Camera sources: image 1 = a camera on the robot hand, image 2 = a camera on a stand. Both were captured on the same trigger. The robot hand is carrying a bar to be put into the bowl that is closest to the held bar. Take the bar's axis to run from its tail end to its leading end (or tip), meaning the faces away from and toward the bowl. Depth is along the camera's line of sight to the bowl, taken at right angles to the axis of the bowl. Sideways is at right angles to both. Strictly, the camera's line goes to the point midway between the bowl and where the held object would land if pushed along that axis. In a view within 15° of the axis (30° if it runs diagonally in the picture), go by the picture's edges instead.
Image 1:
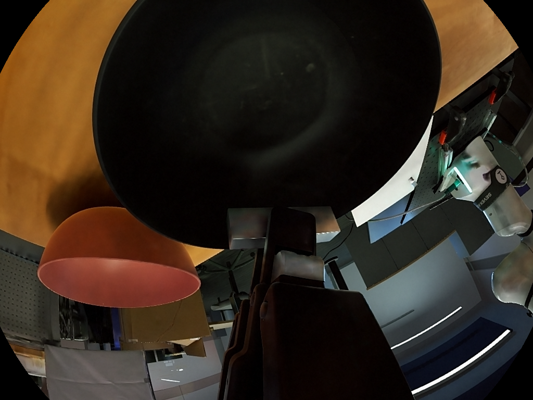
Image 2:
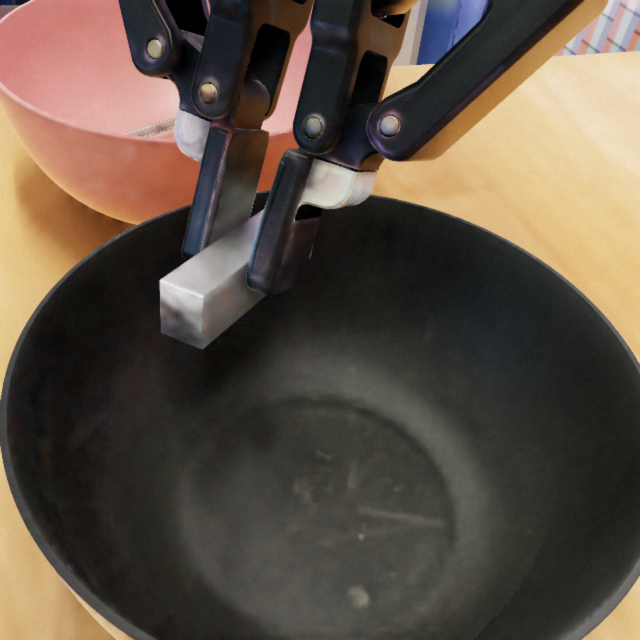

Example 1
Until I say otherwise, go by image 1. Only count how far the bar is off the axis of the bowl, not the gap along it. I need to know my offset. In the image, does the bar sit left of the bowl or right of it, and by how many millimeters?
Left of it, 27.2 mm
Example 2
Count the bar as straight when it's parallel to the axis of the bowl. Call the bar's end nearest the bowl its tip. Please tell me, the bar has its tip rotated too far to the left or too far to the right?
Too far to the right.
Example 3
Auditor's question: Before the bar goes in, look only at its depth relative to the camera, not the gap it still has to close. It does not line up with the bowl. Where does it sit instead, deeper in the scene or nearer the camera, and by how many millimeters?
Deeper in the scene, 23.9 mm
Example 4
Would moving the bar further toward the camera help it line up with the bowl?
Yes
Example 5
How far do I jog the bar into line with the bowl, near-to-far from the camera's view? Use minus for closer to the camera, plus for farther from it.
-23.9 mm
